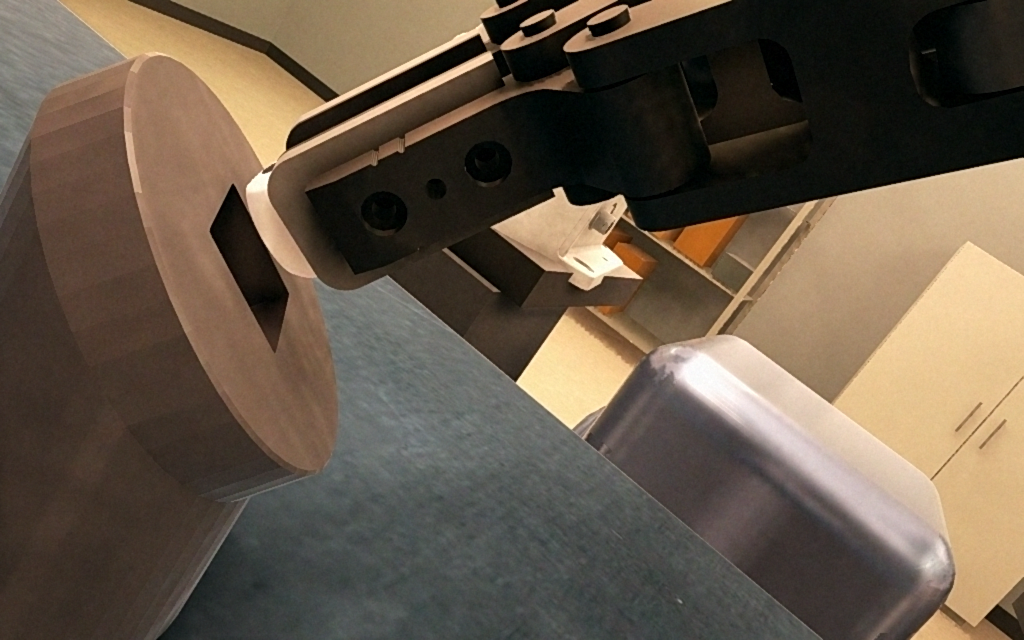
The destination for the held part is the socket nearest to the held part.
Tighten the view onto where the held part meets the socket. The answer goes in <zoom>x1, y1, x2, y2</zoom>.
<zoom>70, 10, 520, 460</zoom>
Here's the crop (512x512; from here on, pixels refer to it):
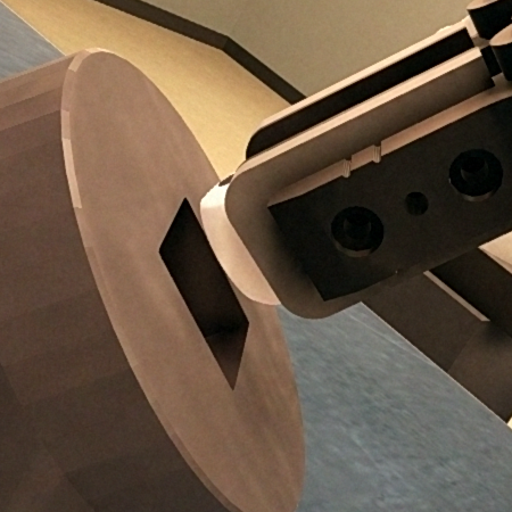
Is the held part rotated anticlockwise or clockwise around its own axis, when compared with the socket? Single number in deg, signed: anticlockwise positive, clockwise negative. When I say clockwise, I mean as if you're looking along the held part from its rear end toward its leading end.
0
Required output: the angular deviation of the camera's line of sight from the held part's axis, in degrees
73°
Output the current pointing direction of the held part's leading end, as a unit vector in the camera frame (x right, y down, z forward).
[-0.91, 0.41, 0.10]
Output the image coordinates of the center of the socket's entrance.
(208,291)
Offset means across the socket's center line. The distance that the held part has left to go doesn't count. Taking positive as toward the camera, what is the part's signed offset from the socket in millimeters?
-1.0 mm
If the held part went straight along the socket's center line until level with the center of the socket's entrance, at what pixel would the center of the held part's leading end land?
(198,261)
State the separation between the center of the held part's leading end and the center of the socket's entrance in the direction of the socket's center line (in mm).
5.0 mm
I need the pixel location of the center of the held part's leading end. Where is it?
(231,249)
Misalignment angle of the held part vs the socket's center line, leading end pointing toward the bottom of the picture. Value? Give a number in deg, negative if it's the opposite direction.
6
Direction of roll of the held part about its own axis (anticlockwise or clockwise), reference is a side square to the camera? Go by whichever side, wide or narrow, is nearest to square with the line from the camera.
anticlockwise
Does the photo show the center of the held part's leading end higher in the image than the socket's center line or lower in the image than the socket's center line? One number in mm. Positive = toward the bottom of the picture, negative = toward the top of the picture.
-4.4
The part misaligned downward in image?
No
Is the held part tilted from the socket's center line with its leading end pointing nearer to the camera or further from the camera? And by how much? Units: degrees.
further, 3°
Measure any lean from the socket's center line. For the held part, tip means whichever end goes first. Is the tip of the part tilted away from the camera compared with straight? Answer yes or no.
yes
